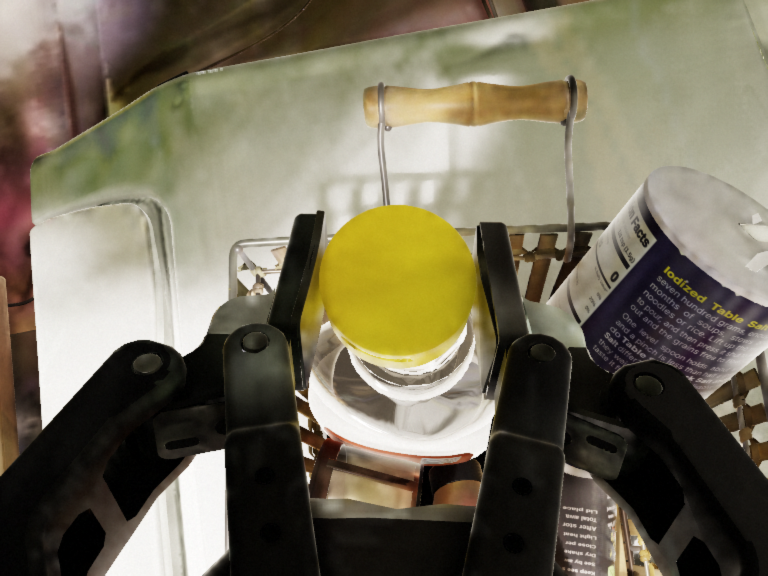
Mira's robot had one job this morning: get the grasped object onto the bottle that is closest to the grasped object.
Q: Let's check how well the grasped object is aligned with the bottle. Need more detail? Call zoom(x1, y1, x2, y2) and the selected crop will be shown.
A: zoom(300, 190, 520, 410)
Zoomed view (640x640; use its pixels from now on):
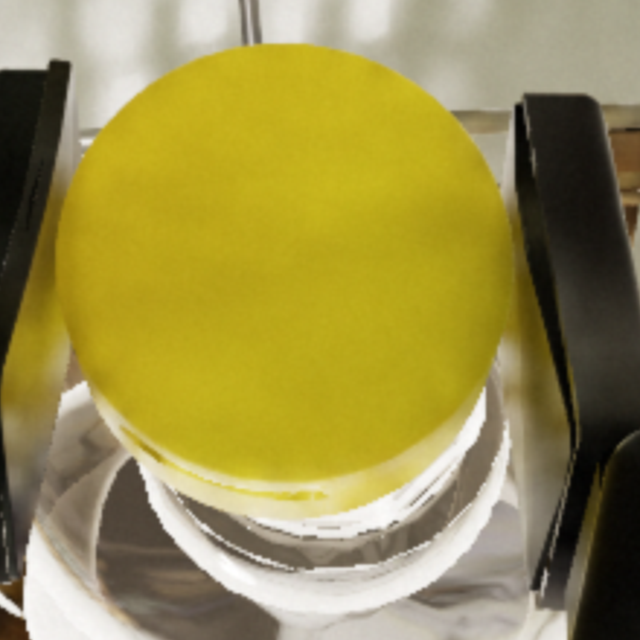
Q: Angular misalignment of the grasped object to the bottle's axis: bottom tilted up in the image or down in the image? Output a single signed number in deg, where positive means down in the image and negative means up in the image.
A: 0
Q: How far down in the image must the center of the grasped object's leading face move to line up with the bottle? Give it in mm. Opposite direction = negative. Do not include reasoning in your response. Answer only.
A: +0.2
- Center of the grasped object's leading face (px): [284, 310]
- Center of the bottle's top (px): [329, 347]
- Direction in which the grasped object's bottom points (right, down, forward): [0.02, 0.28, 0.96]
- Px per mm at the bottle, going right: 11.5
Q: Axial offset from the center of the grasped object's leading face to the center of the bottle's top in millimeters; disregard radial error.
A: Unclear when looking along the axis: roughly 6 to 24 mm. A side view would help.
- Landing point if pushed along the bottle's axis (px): [283, 345]
